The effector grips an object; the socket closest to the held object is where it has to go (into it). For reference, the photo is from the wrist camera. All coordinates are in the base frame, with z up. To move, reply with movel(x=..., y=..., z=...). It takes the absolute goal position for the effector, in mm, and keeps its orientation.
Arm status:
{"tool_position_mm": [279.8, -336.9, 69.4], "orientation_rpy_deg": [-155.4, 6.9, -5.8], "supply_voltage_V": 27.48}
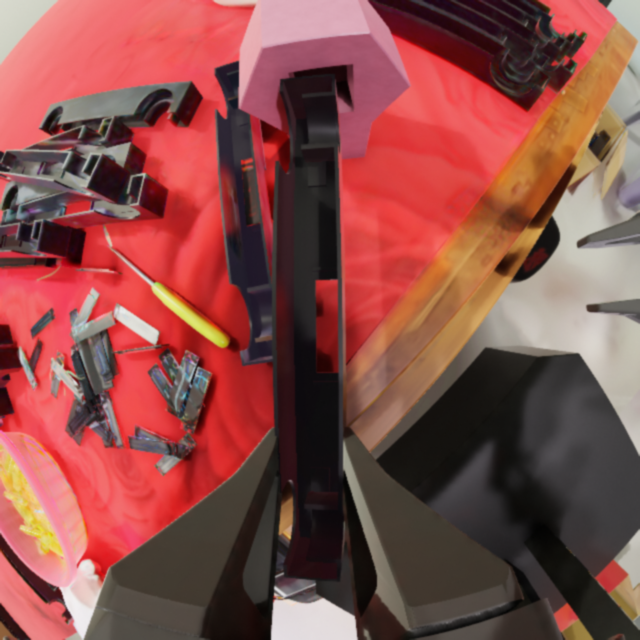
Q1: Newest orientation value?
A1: [-155.4, 6.9, -5.8]
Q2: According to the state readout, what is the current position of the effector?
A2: [279.8, -336.9, 69.4]
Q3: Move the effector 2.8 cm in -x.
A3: movel(x=251.8, y=-336.9, z=69.4)
